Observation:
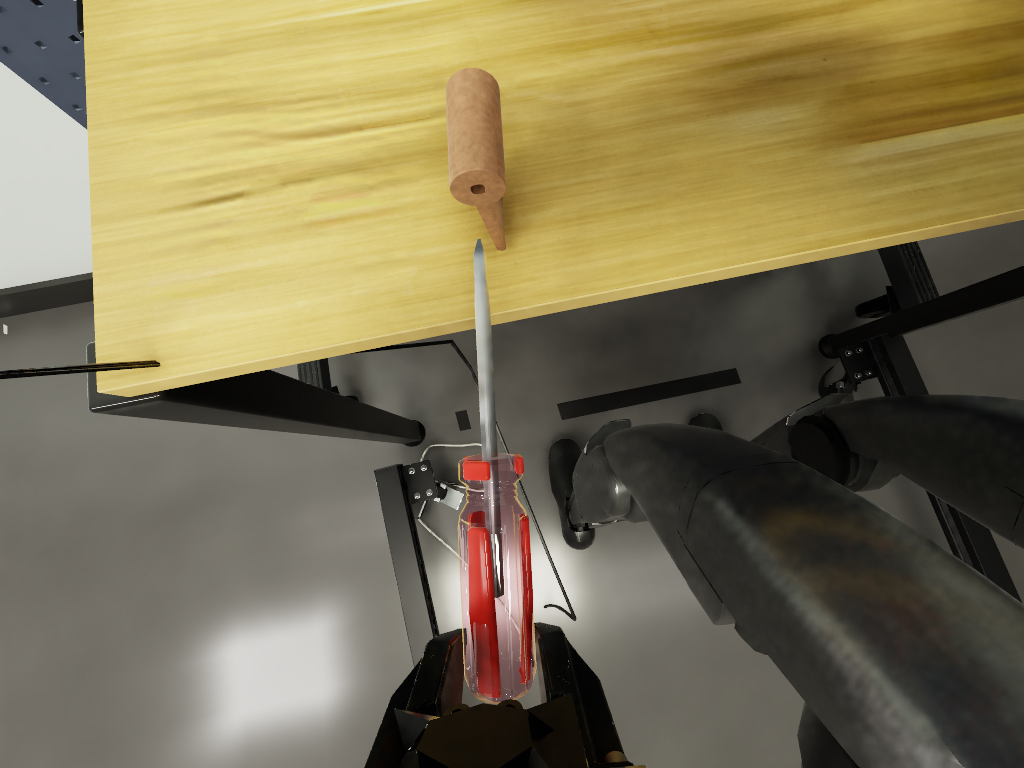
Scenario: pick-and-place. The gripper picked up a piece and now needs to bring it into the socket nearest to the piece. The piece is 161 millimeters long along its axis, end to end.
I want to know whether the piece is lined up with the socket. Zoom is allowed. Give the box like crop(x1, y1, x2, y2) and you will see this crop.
crop(420, 160, 600, 340)
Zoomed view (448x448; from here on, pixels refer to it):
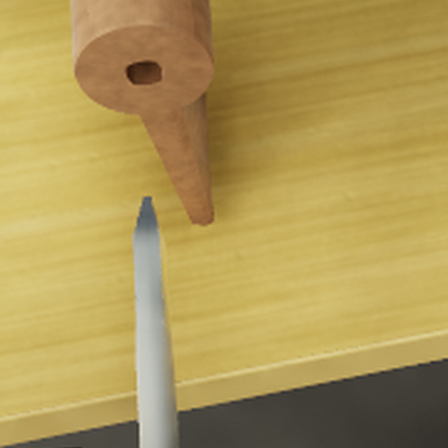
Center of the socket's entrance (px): [144, 73]
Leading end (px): [147, 198]
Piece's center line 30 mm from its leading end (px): [156, 397]
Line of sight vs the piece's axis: 68°
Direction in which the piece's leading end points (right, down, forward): [-0.05, -1.00, 0.05]
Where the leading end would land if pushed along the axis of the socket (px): [140, 73]
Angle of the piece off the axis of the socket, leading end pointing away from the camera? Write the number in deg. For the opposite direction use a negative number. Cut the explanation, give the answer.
-7
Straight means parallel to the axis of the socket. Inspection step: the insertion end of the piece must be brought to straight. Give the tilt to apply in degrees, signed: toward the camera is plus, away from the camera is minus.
-7°
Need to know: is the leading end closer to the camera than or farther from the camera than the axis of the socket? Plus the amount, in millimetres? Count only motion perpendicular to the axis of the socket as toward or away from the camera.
0 mm
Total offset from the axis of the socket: 1 mm
